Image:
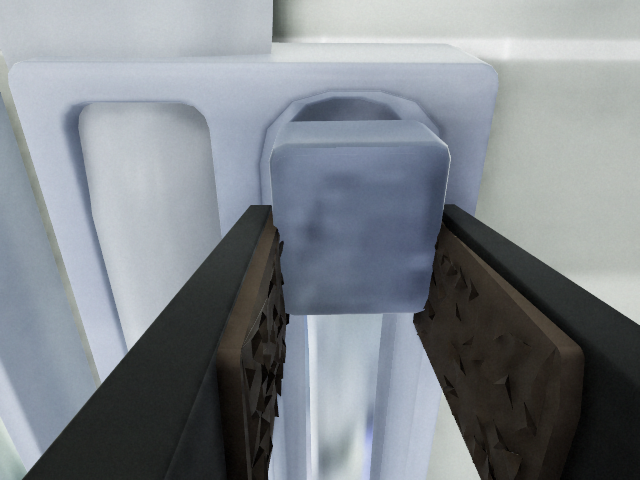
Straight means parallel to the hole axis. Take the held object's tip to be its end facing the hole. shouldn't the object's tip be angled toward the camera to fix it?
no
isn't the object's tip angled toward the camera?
yes
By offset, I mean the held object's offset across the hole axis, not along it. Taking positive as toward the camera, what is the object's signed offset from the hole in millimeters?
+1.6 mm
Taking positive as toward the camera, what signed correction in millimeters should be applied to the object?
-1.6 mm
